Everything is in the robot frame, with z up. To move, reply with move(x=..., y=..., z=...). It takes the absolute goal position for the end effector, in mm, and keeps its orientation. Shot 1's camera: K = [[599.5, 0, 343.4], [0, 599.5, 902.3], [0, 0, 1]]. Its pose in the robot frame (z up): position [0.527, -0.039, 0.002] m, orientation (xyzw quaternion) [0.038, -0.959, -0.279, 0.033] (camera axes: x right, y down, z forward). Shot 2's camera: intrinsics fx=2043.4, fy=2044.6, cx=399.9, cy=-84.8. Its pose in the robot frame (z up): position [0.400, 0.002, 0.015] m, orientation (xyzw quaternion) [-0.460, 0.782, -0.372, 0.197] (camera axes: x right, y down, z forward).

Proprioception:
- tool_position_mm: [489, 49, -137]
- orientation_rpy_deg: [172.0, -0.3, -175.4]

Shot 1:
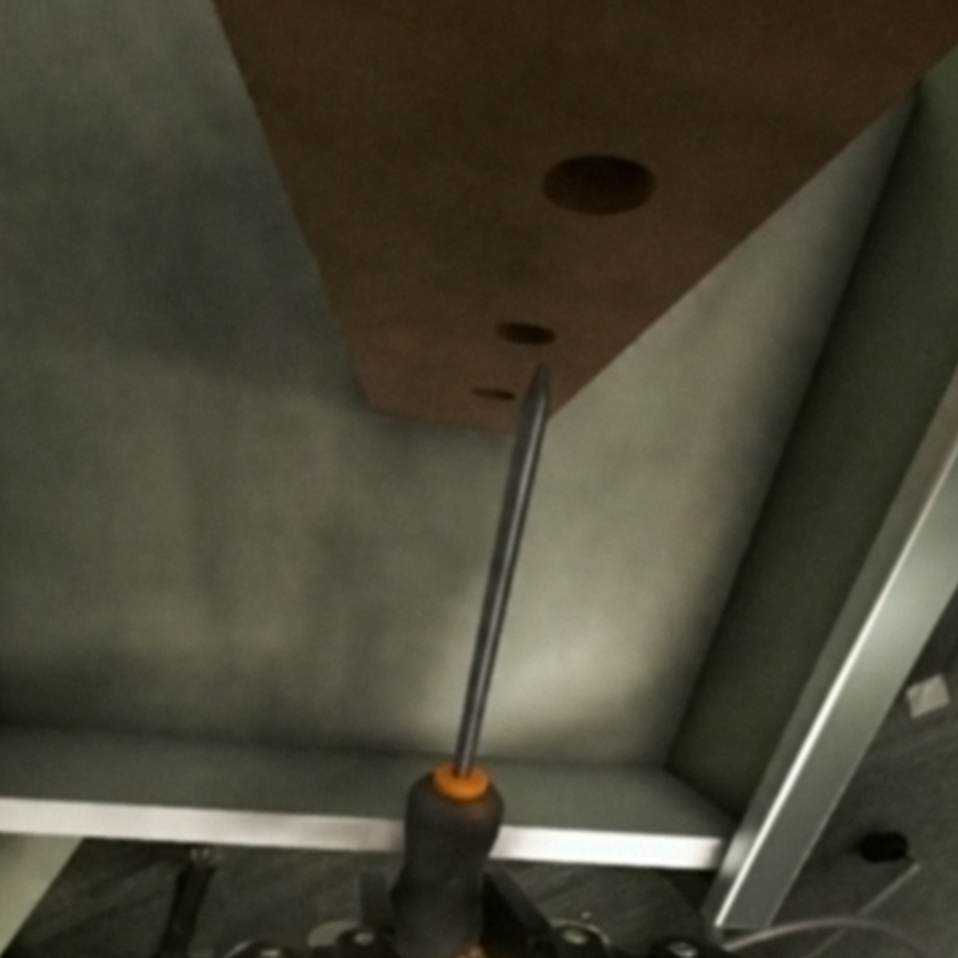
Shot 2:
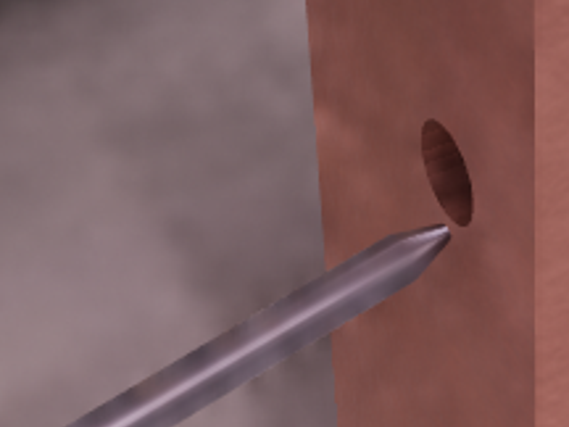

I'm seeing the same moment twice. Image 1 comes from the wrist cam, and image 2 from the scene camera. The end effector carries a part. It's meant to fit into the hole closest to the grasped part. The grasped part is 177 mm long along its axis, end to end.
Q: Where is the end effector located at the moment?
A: [489, 49, -137]

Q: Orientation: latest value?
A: [172.0, -0.3, -175.4]

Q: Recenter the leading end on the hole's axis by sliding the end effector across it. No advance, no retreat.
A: move(x=493, y=49, z=-135)

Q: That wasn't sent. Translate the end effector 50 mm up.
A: move(x=489, y=49, z=-87)
